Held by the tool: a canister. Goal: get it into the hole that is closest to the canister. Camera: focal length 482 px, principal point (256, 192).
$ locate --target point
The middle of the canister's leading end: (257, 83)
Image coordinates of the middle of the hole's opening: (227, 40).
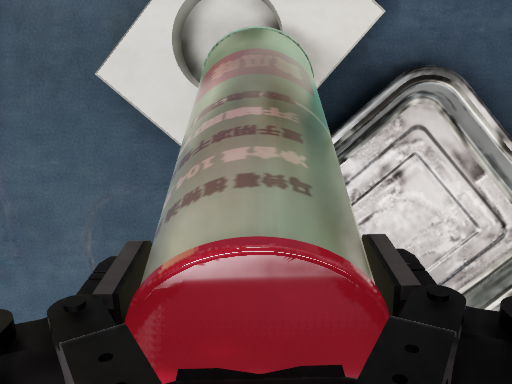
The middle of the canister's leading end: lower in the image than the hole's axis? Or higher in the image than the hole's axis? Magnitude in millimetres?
Lower, 25.8 mm

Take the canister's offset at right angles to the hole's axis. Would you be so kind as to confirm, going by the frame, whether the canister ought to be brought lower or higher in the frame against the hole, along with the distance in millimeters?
Higher, 25.8 mm

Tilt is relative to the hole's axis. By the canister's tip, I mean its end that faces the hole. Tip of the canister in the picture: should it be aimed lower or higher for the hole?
lower

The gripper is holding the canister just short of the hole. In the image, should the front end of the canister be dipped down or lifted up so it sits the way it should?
down
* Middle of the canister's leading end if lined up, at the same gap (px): (225, 39)
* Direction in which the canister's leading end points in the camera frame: [0.00, -0.53, 0.85]
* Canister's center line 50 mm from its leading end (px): (257, 117)
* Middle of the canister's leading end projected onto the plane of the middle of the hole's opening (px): (257, 83)

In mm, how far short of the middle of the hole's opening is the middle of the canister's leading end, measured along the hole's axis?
Hard to tell from nearly end-on: about 0 to 29 mm. A look from the side would help.
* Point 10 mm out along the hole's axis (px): (226, 39)

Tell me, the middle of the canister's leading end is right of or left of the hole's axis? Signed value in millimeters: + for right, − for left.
18.6

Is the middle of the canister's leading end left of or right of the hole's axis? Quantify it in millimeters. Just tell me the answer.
Right, 18.6 mm
